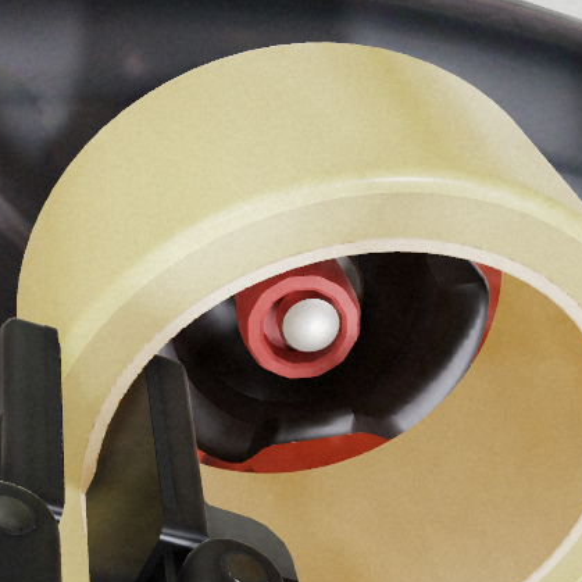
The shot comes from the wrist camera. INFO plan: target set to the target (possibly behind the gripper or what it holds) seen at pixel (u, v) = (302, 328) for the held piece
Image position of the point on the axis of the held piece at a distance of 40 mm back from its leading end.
[344, 446]

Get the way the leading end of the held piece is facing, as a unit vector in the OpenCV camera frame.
[-0.15, -0.59, 0.80]

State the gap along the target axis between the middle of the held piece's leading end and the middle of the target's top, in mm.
13.2 mm

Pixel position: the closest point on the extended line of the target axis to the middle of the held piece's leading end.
[312, 356]

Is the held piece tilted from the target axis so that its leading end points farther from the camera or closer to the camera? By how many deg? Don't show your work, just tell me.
closer, 10°

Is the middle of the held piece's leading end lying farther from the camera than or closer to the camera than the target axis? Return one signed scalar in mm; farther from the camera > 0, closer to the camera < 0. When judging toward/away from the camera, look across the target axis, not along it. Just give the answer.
-10.2

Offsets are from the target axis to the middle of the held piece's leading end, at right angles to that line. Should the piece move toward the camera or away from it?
away

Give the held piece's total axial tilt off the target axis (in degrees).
10°

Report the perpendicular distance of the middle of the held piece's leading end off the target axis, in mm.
10.2 mm
